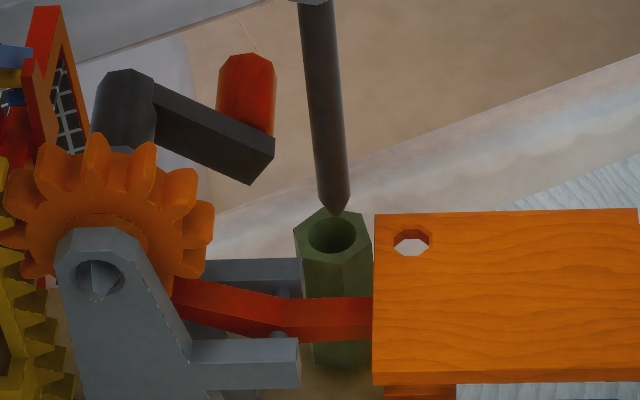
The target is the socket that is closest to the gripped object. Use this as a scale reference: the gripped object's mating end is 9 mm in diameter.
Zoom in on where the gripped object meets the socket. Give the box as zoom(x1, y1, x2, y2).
zoom(240, 120, 430, 310)
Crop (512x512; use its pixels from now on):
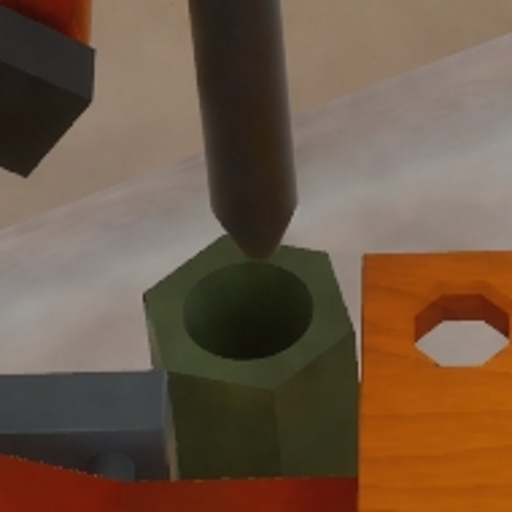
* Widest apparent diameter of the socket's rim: 132 px
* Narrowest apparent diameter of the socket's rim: 97 px
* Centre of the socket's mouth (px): (248, 310)
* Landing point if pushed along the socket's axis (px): (268, 339)
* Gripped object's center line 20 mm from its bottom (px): (245, 108)
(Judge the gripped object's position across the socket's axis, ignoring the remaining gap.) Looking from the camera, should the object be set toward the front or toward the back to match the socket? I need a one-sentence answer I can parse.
It should be set toward the back.
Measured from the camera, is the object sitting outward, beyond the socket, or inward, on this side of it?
Inward
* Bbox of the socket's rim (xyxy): [182, 262, 313, 360]
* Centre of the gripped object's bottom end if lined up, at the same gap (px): (238, 218)
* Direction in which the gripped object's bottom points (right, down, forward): [0.07, 0.69, 0.72]
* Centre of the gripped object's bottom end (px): (258, 246)
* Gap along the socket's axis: 14.2 mm
